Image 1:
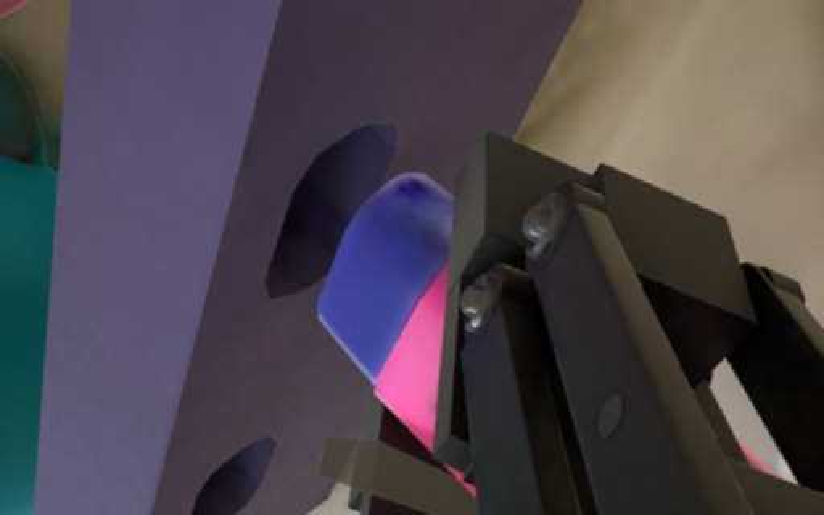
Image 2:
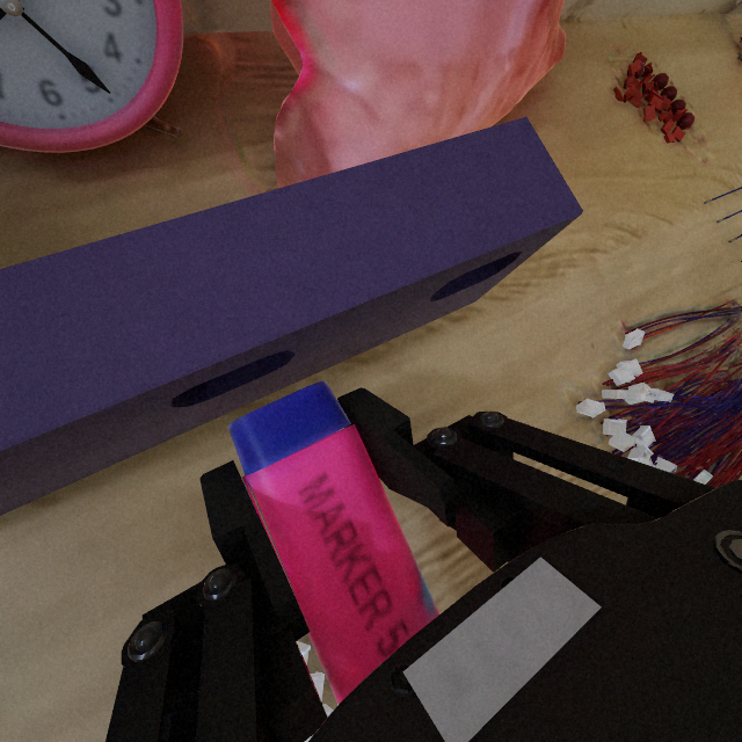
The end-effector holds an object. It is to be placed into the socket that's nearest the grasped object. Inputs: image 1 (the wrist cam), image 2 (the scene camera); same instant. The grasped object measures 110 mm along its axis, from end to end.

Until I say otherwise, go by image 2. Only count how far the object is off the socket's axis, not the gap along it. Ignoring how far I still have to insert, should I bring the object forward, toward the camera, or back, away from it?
I should bring it back.
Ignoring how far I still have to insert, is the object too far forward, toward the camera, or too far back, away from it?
It's too far forward.
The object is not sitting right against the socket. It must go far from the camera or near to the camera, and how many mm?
Far from the camera, by 5 mm.
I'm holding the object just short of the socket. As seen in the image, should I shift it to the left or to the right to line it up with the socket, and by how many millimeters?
To the left, 6 mm
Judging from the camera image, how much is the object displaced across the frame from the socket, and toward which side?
6 mm toward the right
